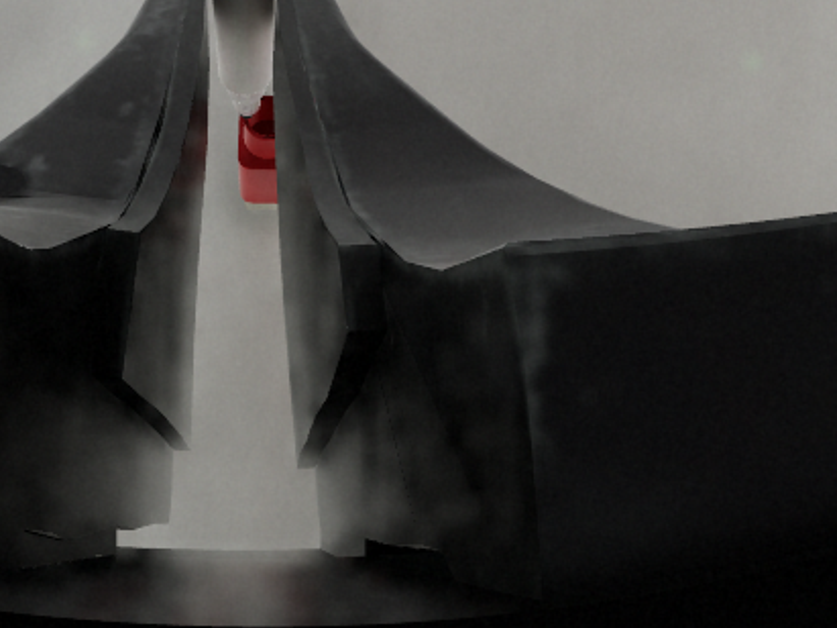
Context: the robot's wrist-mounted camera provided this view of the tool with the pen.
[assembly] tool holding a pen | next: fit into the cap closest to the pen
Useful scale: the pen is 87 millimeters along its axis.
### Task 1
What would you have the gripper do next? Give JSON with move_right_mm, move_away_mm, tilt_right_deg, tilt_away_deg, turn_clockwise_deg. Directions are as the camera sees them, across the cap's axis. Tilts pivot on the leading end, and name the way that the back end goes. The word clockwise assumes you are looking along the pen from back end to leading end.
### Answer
{"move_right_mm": 3.8, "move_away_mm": -0.1, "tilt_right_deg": 1, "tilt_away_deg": -5, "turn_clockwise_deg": 0}
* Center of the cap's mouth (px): [267, 117]
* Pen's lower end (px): [247, 113]
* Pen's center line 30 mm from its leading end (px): [244, 26]
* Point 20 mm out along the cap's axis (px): [269, 71]
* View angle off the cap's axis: 22°
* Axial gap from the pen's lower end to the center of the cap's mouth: 0.11 cm
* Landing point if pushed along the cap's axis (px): [247, 116]
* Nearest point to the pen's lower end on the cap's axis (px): [268, 114]
